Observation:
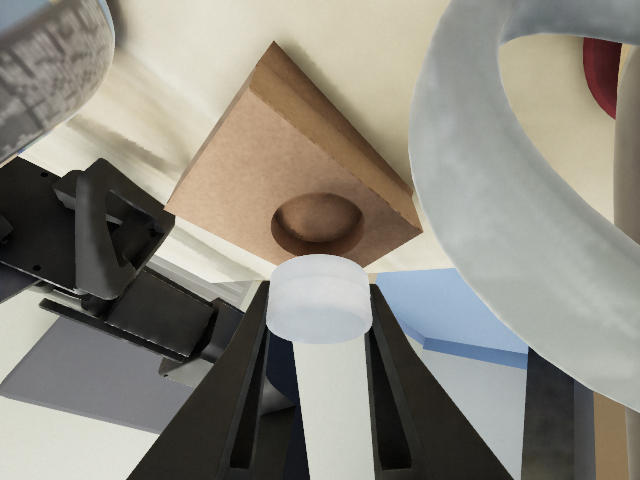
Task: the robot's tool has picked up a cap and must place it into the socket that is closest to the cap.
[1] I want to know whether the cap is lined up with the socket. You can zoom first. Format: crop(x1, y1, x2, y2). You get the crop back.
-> crop(150, 120, 390, 360)
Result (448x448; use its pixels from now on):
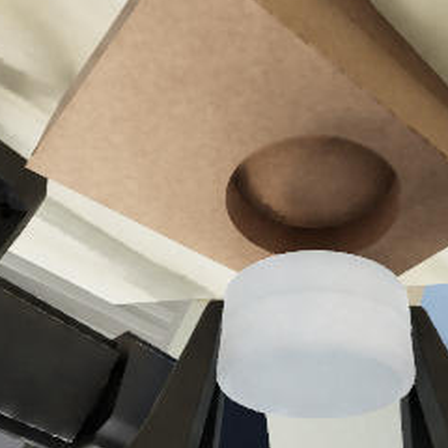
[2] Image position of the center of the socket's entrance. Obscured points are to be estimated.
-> (314, 205)
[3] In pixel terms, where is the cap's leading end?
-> (316, 301)
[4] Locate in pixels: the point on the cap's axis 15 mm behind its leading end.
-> (315, 364)
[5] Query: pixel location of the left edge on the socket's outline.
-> (225, 206)
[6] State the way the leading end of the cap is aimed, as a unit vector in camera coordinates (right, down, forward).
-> [0.00, -0.78, 0.62]
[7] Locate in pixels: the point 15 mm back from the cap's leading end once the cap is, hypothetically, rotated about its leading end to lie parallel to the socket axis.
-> (316, 362)
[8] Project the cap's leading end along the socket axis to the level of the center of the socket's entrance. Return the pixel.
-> (315, 227)
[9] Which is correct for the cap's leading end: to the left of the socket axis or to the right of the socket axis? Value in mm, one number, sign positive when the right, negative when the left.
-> 0.1
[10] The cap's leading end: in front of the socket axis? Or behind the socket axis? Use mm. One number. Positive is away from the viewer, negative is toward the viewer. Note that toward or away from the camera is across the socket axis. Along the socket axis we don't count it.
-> 8.2
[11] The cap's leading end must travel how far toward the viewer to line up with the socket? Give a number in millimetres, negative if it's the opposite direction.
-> 8.2
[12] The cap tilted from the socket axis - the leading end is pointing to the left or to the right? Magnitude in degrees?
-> right, 1°
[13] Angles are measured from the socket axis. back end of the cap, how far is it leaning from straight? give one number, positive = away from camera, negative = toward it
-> +4°
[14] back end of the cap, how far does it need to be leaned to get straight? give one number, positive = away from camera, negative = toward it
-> -4°
